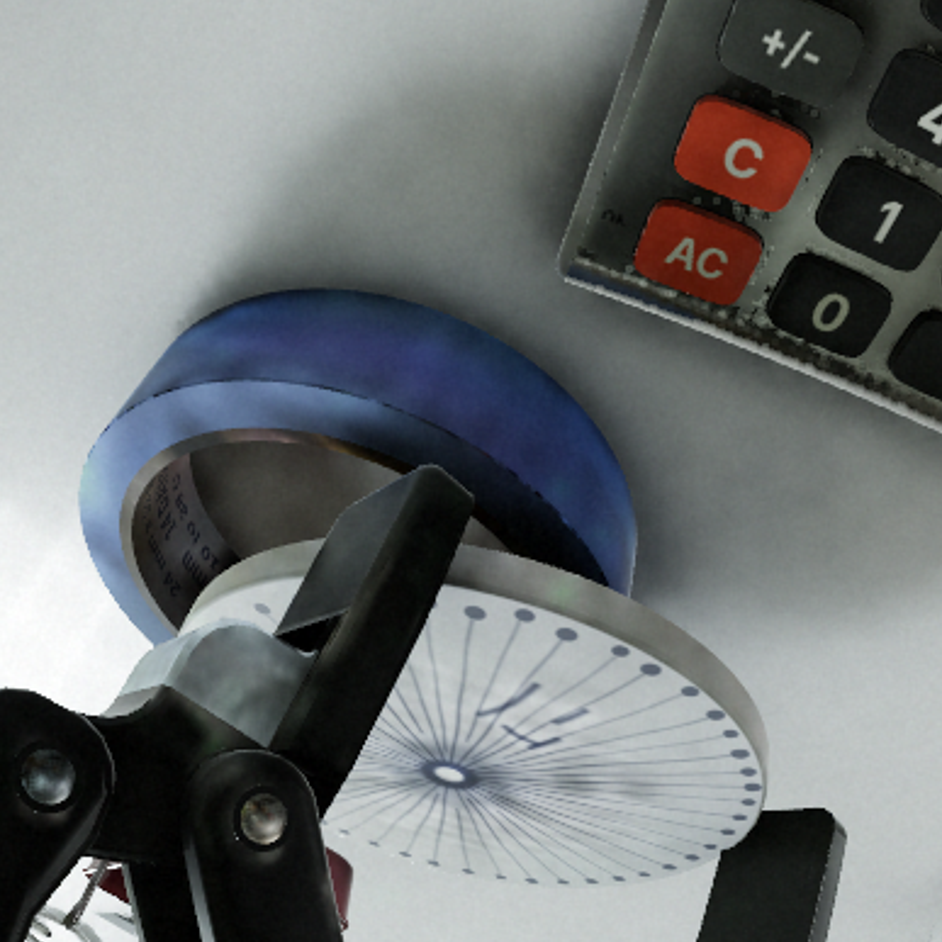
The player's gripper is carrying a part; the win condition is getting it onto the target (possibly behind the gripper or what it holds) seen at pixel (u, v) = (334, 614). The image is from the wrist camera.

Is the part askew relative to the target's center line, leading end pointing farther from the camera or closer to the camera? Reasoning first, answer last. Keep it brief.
Leading end at [466, 734]
10 mm back along its center line: [452, 784]
If it were straight, that would be at [453, 784]
The difference has a component of 1.0 px farther from the camera
At about 2.76 px/mm, that's 1.0 / 2.76 = 0.4 mm
Its rear end leans asin(0.4 / 10) = 2° that way, so its leading end points closer to the camera
Answer: Closer
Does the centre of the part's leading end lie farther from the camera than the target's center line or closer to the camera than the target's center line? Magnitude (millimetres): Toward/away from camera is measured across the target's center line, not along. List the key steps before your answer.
Leading end at [466, 734], target at [334, 614]
Gap along the axis ≈ 7.9 mm
Pushed straight on, it lands at [477, 697]
Its miss has a component of 32.6 px farther from the camera
Scale that way ≈ 3.23 px/mm
Offset = 32.6 / 3.23 = 10.1 mm
Answer: 10.1 mm farther
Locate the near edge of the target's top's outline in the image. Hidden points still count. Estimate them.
[380, 396]
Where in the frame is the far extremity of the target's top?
[308, 743]
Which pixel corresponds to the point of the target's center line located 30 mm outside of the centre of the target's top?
[271, 765]
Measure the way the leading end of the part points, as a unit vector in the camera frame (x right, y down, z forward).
[0.27, -0.71, 0.65]
